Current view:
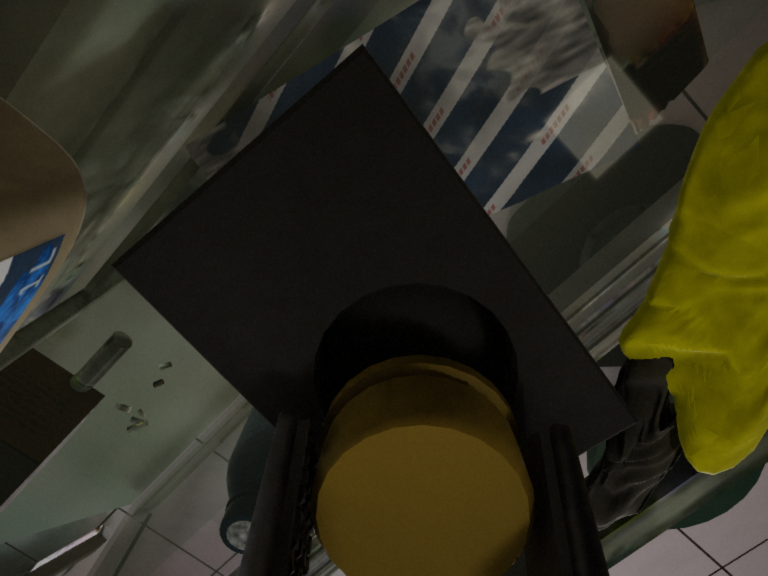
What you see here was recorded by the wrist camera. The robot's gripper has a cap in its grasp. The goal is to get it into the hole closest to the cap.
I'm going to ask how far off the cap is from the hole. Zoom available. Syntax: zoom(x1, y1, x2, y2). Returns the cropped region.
zoom(210, 176, 610, 576)
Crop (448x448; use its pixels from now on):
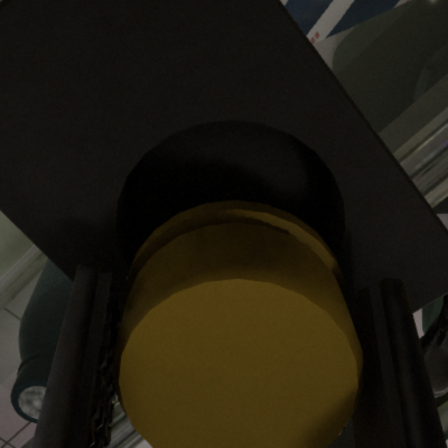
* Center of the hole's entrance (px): x=229, y=227
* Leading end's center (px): x=234, y=301
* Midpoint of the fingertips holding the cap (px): x=235, y=303
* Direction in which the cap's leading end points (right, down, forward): [0.04, -0.28, 0.96]
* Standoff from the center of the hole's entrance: 5.3 mm
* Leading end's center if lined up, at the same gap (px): x=230, y=240
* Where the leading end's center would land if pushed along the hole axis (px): x=233, y=286
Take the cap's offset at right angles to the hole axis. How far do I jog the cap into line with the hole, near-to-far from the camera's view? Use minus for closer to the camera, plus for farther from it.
-14.6 mm
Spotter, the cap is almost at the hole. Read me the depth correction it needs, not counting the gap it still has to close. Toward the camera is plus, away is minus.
+14.6 mm
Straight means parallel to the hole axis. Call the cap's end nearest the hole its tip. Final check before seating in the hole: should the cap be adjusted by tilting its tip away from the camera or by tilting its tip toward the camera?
It should be adjusted by tilting its tip 5° toward the camera.
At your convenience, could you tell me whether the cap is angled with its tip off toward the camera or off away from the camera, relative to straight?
Away
